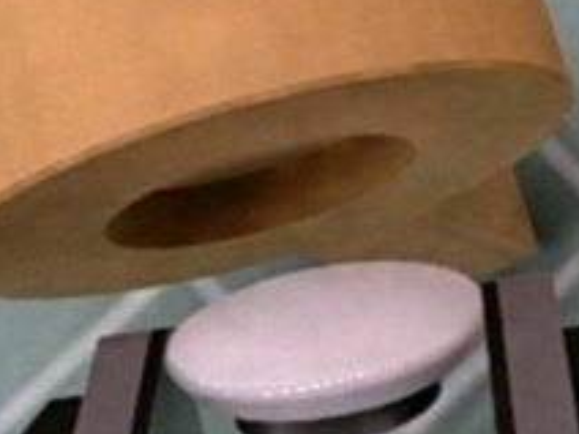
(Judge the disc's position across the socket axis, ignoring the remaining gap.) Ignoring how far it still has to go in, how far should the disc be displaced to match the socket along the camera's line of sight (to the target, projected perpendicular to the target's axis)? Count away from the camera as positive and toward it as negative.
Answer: +10.8 mm
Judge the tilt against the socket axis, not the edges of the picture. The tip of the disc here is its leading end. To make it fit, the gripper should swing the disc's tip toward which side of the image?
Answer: Left
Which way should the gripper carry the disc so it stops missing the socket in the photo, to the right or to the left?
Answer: It should carry it to the left.
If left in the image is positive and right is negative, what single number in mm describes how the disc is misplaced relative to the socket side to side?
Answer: -2.8 mm
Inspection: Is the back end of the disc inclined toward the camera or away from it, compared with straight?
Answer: The back end is inclined 30° away from the camera.
